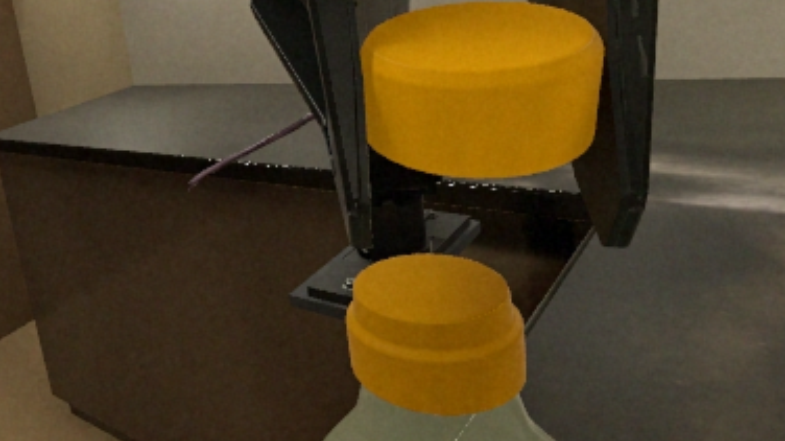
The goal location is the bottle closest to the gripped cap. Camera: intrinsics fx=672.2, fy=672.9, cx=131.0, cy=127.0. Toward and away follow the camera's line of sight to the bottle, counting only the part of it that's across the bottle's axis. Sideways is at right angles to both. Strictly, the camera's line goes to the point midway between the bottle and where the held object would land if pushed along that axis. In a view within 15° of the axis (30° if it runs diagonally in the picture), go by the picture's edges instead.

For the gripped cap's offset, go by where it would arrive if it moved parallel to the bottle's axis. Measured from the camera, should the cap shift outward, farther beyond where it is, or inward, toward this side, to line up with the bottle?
Outward

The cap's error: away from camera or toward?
Toward the camera.

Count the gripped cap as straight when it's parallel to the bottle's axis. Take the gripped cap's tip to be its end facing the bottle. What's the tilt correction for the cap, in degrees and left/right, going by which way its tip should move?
4° right

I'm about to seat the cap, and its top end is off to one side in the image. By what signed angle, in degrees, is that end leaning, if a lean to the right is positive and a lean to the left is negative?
4°

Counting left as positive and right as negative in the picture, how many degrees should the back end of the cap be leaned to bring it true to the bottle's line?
4°

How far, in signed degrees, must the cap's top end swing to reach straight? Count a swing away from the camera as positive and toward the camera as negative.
+11°

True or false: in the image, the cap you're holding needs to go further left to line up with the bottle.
True

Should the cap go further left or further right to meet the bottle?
left
